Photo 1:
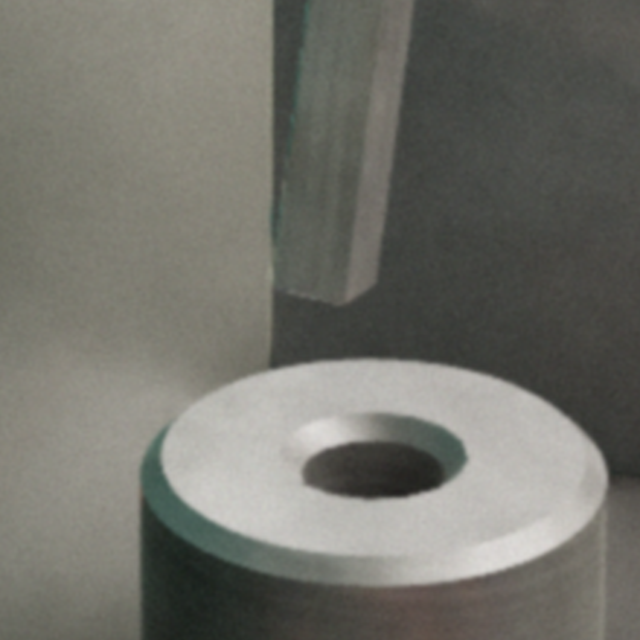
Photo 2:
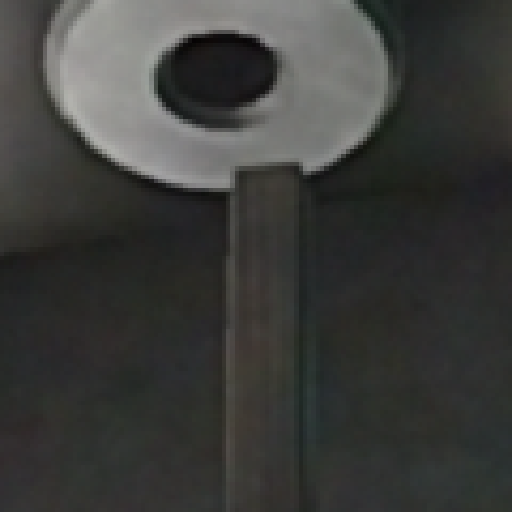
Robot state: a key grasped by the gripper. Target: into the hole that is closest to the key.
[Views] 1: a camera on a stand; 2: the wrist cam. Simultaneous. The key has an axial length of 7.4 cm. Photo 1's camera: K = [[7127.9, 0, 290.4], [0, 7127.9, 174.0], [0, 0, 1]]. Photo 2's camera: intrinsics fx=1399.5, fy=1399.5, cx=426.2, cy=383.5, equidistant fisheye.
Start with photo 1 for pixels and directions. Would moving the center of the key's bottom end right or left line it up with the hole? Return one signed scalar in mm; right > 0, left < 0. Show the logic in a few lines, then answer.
Leading end at (322, 289), hole at (373, 455)
Gap along the axis ≈ 15.7 mm
Pushed straight in, it lands at (321, 438)
Its miss has a component of 52.4 px left
Scale that way ≈ 10.61 px/mm
Offset = 52.4 / 10.61 = 4.9 mm
Final answer: +4.9
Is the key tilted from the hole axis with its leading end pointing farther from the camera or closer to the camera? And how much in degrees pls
closer, 9 degrees
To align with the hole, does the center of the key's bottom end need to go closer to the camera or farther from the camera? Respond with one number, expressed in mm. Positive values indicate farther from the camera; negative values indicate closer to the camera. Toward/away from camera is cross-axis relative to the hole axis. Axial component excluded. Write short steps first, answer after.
Photo 1: leading end at (322, 289), hole at (373, 455)
Photo 2: leading end at (273, 178), hole at (223, 82)
Let g be the gap along the axis, d the offset away from photo 1's camera, and s the offset to the right in photo 1
s ≈ -4.9 mm
In photo 1 it looks 15.5 mm out along the axis: 0.89 g + 0.46 d = 15.5
In photo 2 it looks 6.0 mm across the axis (right is positive): 0.61 d - 0.79 s = 6.0
Solving: g = 15.6 mm, d = 3.5 mm
Final answer: -3.5
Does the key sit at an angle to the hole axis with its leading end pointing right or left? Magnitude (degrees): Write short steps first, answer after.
Leading end at (322, 289)
20 mm back along its center line: (349, 84)
If it were straight, that would be at (323, 94)
The difference has a component of 25.9 px right
At about 10.81 px/mm, that's 25.9 / 10.81 = 2.4 mm
Its rear end leans asin(2.4 / 20) = 7° that way, so its leading end points left
Final answer: left, 7 degrees
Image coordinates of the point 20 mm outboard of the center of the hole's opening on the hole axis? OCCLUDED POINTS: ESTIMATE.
(375, 264)
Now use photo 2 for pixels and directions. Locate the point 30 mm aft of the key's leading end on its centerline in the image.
(273, 426)
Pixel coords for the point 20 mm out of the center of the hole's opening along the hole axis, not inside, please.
(220, 207)
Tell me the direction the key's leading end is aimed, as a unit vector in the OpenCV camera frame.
[-0.04, -0.93, 0.36]
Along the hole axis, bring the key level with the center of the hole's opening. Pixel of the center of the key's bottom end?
(272, 81)
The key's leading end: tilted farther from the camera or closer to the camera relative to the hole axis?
closer
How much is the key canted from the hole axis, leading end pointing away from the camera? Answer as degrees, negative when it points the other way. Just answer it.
-11
